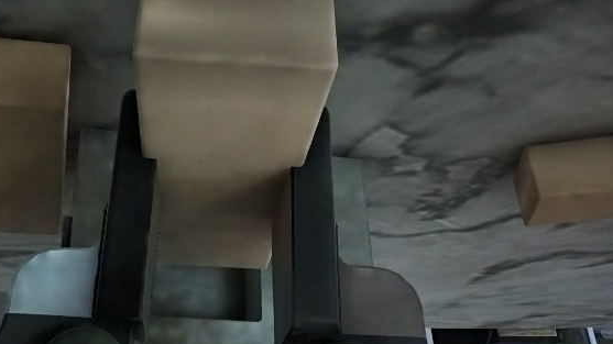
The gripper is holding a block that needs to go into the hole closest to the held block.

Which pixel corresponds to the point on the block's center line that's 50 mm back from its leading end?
(224, 118)
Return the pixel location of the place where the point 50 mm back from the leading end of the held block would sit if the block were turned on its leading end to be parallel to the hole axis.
(282, 138)
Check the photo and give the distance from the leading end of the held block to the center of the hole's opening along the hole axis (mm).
7.0 mm
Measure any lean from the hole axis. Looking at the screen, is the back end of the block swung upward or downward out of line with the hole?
upward
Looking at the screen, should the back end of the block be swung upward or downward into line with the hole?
downward
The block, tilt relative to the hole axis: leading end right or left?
Right
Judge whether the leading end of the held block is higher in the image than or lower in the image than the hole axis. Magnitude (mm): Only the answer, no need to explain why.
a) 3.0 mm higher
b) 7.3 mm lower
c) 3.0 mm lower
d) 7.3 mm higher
d
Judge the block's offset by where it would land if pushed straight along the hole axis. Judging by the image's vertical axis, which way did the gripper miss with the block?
Up
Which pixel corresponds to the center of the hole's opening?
(199, 276)
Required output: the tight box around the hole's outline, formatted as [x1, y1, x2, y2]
[131, 231, 262, 322]
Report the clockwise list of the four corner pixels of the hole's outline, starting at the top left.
(137, 231), (260, 241), (262, 322), (131, 314)
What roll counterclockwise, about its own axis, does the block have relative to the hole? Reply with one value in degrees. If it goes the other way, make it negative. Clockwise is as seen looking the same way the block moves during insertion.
-2
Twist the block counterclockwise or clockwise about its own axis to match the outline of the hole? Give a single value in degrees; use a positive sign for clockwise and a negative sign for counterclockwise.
-2
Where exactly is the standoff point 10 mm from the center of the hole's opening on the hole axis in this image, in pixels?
(208, 264)
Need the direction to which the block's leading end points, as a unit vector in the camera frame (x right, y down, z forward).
[-0.05, 0.53, 0.85]
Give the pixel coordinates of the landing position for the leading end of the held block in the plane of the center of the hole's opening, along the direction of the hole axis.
(204, 245)
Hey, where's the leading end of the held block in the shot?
(211, 235)
